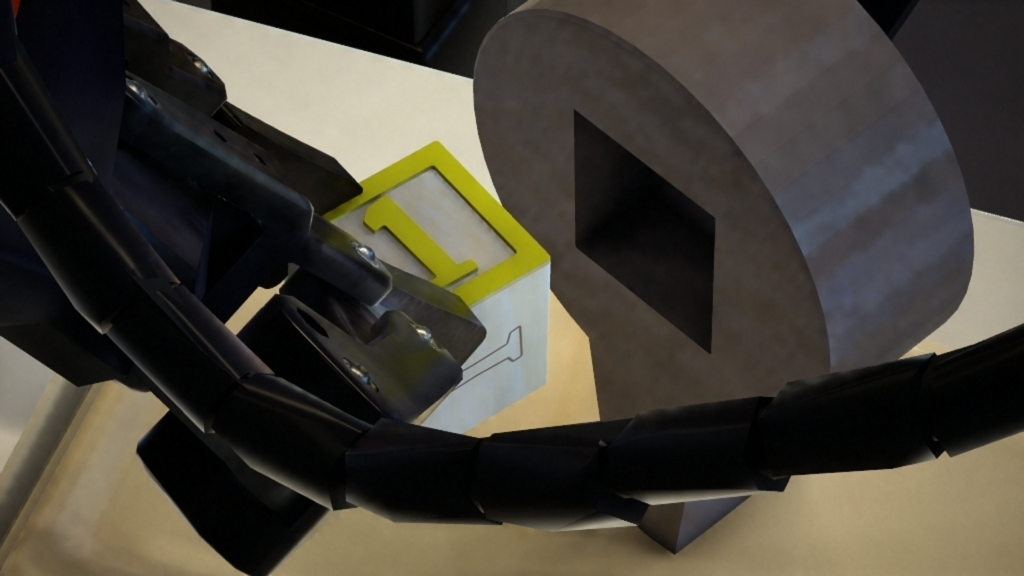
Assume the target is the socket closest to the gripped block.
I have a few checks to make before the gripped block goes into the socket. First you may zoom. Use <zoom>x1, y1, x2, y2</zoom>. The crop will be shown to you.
<zoom>300, 0, 840, 540</zoom>
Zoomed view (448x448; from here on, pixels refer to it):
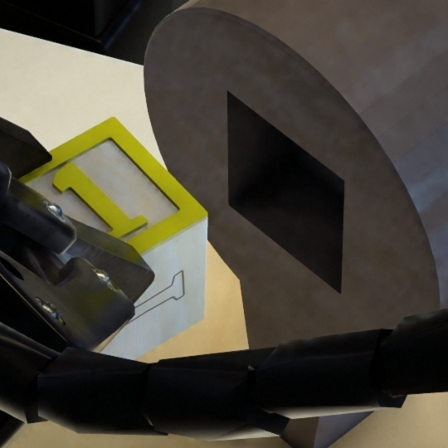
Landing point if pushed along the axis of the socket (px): [271, 138]
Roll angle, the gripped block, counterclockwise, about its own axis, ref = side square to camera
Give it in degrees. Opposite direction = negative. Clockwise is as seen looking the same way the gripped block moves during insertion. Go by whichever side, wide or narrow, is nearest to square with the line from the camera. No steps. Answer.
+33
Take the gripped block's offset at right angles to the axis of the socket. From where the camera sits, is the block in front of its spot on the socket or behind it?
in front
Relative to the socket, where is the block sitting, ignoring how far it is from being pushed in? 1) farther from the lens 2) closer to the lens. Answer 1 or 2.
2
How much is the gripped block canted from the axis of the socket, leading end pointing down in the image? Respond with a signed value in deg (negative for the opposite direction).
+6
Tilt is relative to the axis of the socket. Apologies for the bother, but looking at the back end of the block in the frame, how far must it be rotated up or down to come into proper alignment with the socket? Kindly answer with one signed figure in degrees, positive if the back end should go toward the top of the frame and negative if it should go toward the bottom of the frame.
-6°
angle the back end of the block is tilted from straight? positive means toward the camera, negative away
-2°
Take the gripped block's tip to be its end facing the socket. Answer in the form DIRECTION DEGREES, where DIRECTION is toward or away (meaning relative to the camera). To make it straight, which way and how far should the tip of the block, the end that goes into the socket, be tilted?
away 2
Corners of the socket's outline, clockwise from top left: [227, 90], [344, 180], [341, 294], [228, 204]
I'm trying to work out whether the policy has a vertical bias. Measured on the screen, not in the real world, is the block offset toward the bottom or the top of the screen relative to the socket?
Top
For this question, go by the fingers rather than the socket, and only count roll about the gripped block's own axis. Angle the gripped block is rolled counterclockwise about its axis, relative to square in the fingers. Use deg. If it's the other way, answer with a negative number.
+3
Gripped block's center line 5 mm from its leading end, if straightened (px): [140, 232]
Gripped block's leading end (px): [160, 218]
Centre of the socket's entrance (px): [284, 193]
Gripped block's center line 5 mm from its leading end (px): [138, 230]
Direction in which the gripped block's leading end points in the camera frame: [0.80, -0.46, 0.38]
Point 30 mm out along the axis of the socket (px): [169, 277]
